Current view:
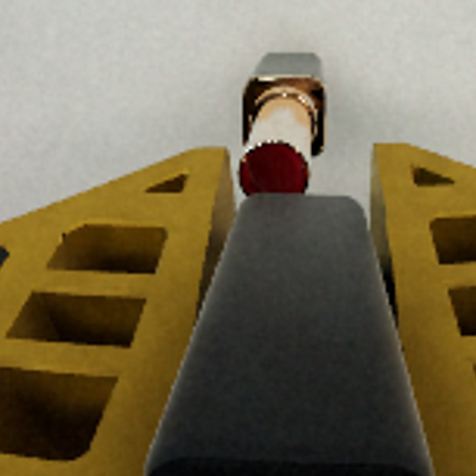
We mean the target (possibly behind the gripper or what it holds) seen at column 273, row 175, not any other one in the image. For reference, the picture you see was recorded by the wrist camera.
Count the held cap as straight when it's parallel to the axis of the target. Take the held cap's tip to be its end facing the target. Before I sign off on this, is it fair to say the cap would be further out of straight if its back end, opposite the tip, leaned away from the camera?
No
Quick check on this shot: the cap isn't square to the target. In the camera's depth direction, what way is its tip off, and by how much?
Away from the camera, 2°
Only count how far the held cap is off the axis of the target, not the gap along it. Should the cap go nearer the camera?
Yes
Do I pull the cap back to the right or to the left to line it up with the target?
left
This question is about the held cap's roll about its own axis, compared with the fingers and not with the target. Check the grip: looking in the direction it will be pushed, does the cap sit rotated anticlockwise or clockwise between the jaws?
It sits rotated clockwise between the jaws.
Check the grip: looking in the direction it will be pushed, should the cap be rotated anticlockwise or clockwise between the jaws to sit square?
It should be rotated anticlockwise between the jaws.
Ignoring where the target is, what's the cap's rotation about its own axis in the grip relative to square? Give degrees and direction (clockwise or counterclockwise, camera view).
3° clockwise
